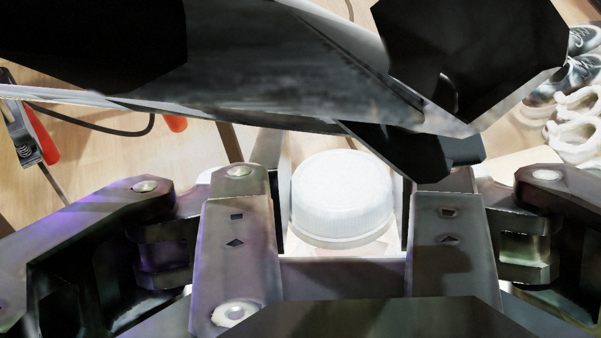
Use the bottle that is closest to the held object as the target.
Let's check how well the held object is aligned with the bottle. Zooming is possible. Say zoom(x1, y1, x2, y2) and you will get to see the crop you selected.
zoom(230, 140, 420, 330)
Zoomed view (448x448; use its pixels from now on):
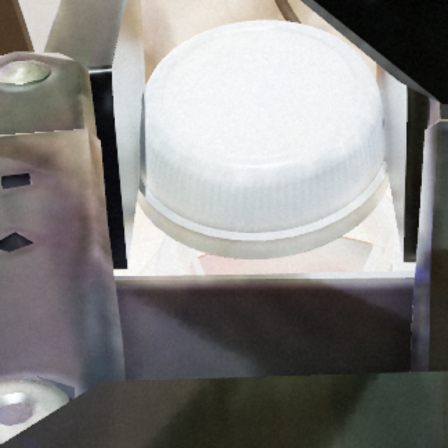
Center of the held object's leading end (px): (260, 163)
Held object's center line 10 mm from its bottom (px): (258, 99)
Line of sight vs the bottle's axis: 31.3 degrees
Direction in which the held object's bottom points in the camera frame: [0.07, 0.75, 0.66]
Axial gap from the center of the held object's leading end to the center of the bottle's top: 4.9 mm
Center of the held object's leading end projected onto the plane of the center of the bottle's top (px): (263, 187)
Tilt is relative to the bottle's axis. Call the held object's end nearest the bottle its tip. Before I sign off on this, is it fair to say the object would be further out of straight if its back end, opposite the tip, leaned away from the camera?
Yes
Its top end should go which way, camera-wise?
Toward the camera.
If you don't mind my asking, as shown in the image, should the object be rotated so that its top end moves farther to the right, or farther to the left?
Its top end should move 2.3° farther to the left.
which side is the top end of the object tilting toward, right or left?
right
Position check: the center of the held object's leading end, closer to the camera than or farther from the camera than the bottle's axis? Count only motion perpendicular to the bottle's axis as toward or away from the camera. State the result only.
Farther
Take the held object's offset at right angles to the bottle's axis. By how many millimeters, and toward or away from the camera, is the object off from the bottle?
6.0 mm away from the camera.
